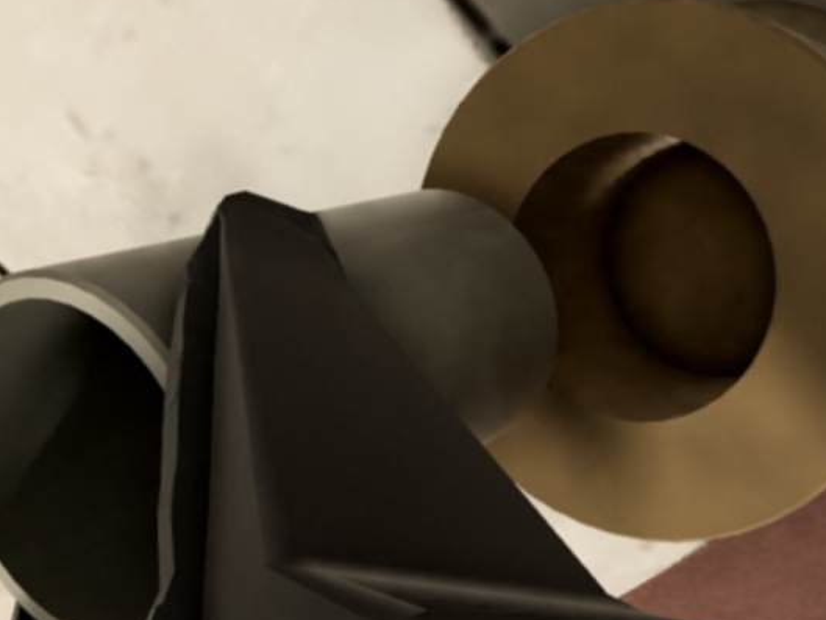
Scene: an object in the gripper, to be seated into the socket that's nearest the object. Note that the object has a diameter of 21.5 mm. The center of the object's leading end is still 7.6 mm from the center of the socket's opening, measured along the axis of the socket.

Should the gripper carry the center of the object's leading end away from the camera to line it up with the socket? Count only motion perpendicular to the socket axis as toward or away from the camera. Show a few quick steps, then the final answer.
Leading end at (442, 317), socket at (630, 279)
Gap along the axis ≈ 7.6 mm
Pushed straight in, it lands at (489, 307)
Its miss has a component of 143.7 px away from the camera
Scale that way ≈ 10.22 px/mm
Offset = 143.7 / 10.22 = 14.1 mm
=> No
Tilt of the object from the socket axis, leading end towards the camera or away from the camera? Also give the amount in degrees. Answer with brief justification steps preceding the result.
If it were straight, the object would be seen about 35° from end-on
It's seen about 34° from end-on
Its rear end leans 35 - 34 = 1° towards the camera, so its leading end points away from the camera
=> Away, 1 degree
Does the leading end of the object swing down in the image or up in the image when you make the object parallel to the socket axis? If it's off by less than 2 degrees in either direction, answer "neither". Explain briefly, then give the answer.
Leading end at (442, 317)
30 mm back along its center line: (180, 427)
If it were straight, that would be at (161, 382)
The difference has a component of 48.0 px down in the image
At about 16.98 px/mm, that's 48.0 / 16.98 = 2.8 mm
Its rear end leans asin(2.8 / 30) = 5° that way, so its leading end points up in the image
=> Down
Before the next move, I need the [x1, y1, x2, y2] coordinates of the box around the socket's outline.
[505, 131, 775, 421]
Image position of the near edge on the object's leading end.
(554, 291)
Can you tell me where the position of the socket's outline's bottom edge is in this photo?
(663, 421)
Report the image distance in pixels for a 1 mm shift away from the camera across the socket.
11.1
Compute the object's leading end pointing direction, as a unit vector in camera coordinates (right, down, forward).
[0.47, -0.22, 0.85]
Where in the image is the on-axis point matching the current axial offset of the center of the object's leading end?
(591, 289)
